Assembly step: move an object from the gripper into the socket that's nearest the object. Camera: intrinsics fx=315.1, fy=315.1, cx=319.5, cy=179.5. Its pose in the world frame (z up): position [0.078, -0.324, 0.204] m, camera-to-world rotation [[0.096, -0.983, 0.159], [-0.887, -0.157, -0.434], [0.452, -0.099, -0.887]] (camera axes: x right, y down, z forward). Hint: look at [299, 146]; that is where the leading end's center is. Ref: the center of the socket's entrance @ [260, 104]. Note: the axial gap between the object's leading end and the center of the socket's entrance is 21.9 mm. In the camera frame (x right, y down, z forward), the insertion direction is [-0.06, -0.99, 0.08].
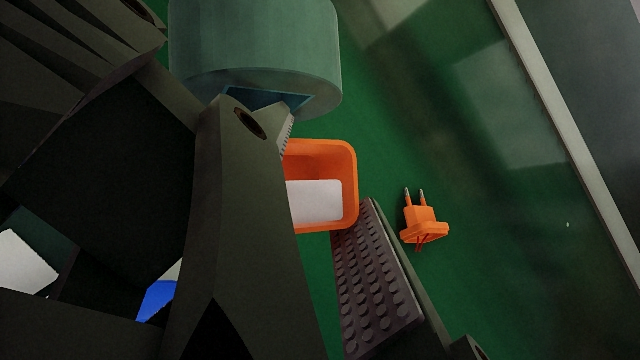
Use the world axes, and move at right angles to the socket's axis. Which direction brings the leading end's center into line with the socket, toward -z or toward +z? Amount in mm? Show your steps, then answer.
Move to the right ≈ -15.4 mm, along [0.16, -0.92, 0.35]
Move away from the viewer ≈ 13.6 mm, along [0.06, -0.34, -0.94]
z: -15.4 × 0.35 + 13.6 × -0.94 = -18.2 mm
So: -z, 18.2 mm

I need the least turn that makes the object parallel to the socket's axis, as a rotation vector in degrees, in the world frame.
[0, 2, 0]

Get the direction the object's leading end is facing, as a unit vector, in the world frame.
[0.98, 0.18, 0.04]

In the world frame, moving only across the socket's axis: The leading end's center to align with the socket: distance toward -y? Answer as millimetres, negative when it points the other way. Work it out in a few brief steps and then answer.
Move to the right ≈ -15.4 mm, along [0.16, -0.92, 0.35]
Move away from the viewer ≈ 13.6 mm, along [0.06, -0.34, -0.94]
y: -15.4 × -0.92 + 13.6 × -0.34 = 9.5 mm
So: -9.5

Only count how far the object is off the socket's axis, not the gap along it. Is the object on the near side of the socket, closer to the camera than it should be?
Yes

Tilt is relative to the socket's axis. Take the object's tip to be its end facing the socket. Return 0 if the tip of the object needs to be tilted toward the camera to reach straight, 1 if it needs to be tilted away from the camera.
1

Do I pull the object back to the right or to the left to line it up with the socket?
left

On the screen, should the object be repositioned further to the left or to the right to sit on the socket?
It should be repositioned further to the left.

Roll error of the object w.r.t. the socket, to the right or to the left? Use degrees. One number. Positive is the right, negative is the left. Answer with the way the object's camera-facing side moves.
-2

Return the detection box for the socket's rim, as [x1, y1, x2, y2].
[215, 86, 310, 117]

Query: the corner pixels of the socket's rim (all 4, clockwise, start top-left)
[229, 86], [310, 96], [283, 117], [215, 112]

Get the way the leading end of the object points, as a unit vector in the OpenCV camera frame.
[-0.05, -1.00, 0.05]

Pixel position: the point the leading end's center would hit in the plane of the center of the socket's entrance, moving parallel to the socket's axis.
[296, 93]

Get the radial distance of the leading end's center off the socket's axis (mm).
20.5 mm
